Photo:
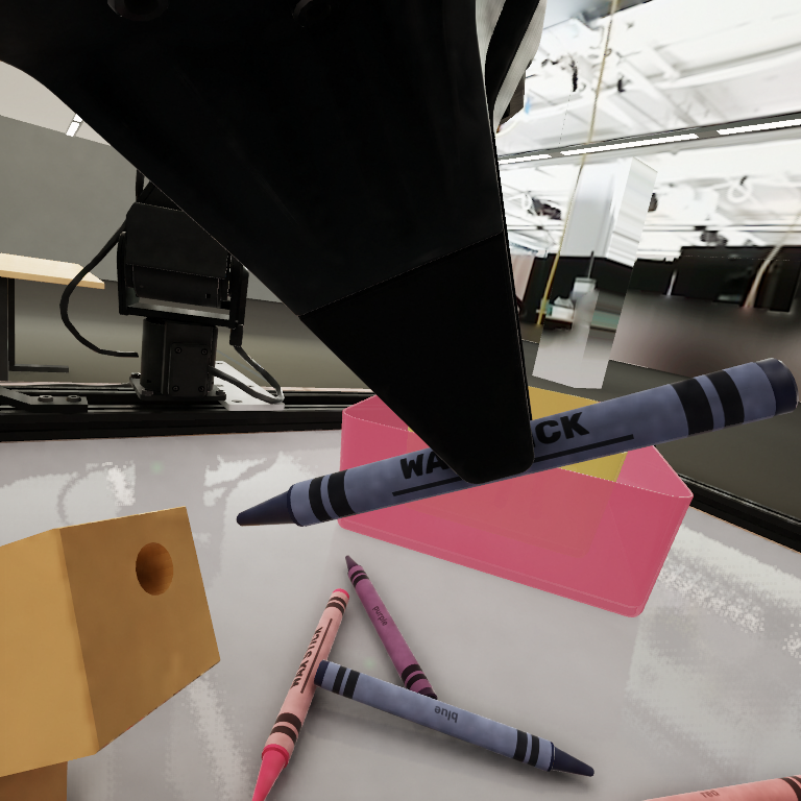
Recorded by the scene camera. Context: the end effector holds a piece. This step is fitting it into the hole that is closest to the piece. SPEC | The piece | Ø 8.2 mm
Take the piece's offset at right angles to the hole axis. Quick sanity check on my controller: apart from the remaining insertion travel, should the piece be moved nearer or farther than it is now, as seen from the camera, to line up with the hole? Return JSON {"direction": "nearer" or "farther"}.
{"direction": "nearer"}

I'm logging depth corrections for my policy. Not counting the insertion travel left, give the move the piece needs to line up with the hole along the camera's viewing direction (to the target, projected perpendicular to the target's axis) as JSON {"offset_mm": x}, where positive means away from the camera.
{"offset_mm": -1.6}

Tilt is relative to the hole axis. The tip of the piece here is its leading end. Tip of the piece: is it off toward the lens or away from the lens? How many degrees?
Away from the lens, 7°

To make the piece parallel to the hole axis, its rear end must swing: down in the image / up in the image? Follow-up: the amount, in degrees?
up, 3°

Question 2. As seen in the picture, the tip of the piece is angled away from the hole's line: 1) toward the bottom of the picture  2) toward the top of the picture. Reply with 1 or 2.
2

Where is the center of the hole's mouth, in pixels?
[155, 568]

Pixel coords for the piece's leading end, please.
[239, 519]

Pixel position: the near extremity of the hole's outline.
[136, 574]

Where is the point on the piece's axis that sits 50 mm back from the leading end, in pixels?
[487, 458]

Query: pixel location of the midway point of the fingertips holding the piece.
[492, 468]

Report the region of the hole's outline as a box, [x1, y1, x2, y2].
[135, 542, 173, 595]

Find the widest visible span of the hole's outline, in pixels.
53 px

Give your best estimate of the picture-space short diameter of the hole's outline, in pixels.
38 px

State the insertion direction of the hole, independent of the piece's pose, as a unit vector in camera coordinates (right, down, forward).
[-0.93, 0.32, 0.17]

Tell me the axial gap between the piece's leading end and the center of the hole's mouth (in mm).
19.0 mm

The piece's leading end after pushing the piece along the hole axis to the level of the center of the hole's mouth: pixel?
[156, 546]
